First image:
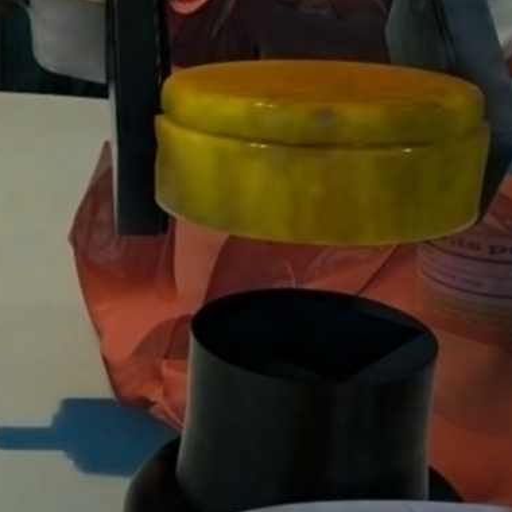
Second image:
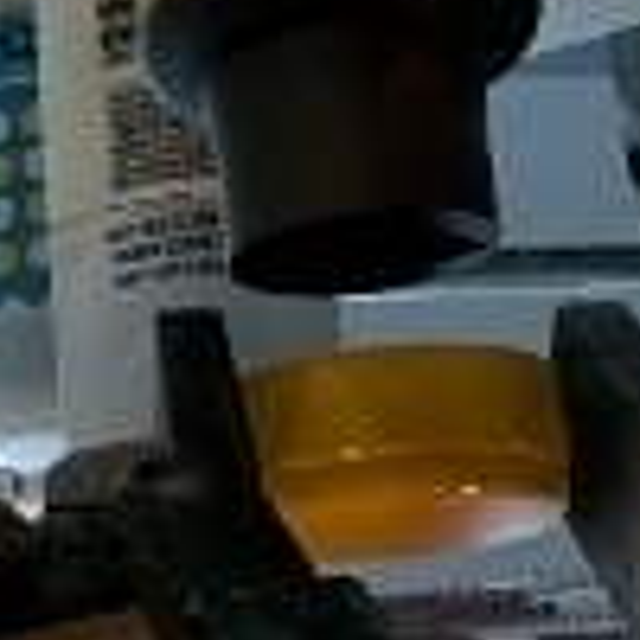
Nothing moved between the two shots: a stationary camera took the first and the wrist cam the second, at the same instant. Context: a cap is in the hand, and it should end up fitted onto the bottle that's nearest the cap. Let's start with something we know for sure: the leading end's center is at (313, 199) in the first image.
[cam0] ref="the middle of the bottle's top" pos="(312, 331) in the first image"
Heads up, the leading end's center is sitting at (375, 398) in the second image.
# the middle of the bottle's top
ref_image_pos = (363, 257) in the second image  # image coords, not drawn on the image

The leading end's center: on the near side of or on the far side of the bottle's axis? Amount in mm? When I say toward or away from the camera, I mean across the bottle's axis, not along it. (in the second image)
2 mm to the near side
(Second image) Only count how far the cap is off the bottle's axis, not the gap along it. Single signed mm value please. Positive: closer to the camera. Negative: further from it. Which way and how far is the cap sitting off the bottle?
2
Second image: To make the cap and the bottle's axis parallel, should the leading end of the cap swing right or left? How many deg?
0 degrees
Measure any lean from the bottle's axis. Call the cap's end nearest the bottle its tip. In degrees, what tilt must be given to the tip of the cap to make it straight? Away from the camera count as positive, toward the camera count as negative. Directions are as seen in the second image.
-2°
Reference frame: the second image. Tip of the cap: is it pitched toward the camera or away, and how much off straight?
Away, 2°
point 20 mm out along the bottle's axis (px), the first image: (324, 182)
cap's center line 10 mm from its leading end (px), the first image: (317, 121)
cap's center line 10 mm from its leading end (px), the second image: (385, 485)
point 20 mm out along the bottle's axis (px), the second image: (382, 426)
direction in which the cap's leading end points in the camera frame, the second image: [-0.06, -0.96, 0.28]
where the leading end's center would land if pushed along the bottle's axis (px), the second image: (359, 251)
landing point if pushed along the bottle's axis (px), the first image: (303, 324)
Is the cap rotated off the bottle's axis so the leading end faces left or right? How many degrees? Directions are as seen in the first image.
1 degree right
